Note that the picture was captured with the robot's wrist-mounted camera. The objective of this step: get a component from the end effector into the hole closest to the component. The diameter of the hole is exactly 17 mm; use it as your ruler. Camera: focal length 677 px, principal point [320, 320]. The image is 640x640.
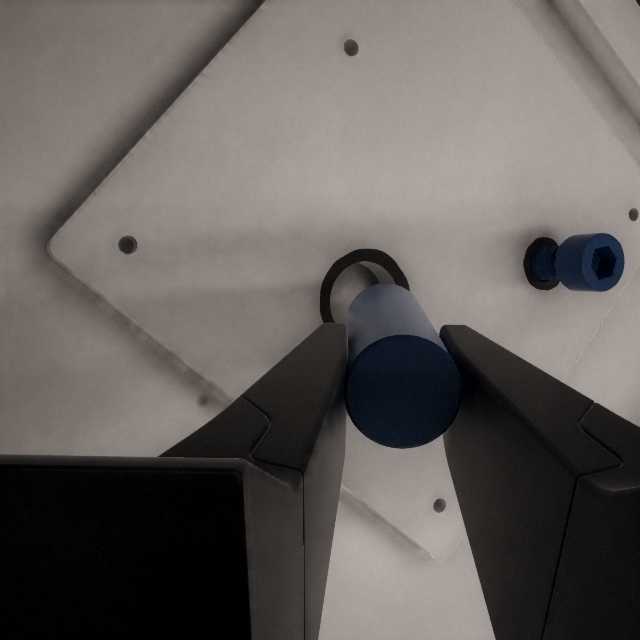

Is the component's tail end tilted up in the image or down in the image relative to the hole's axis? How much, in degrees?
down, 10°

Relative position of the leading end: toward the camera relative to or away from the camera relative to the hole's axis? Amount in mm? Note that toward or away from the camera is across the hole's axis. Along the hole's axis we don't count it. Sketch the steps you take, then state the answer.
Leading end at [384, 321], hole at [366, 301]
Gap along the axis ≈ 6.4 mm
Pushed straight in, it lands at [370, 319]
Its miss has a component of 6.0 px away from the camera
Scale that way ≈ 4.12 px/mm
Offset = 6.0 / 4.12 = 1.5 mm
Answer: away, 1.5 mm

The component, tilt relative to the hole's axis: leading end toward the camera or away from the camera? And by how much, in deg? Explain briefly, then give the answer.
Leading end at [384, 321]
30 mm back along its center line: [393, 356]
If it were straight, that would be at [474, 333]
The difference has a component of 65.8 px toward the camera
At about 5.12 px/mm, that's 65.8 / 5.12 = 12.9 mm
Its tail end leans asin(12.9 / 30) = 25° that way, so its leading end points away from the camera
Answer: away, 25°

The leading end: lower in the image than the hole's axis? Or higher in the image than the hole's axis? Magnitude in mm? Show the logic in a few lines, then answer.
Leading end at [384, 321], hole at [366, 301]
Gap along the axis ≈ 6.4 mm
Pushed straight in, it lands at [370, 319]
Its miss has a component of 17.9 px down in the image
Scale that way ≈ 4.66 px/mm
Offset = 17.9 / 4.66 = 3.8 mm
Answer: lower, 3.8 mm
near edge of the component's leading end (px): [346, 314]
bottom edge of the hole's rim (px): [361, 341]
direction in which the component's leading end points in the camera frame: [0.05, -0.19, 0.98]
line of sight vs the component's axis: 11°
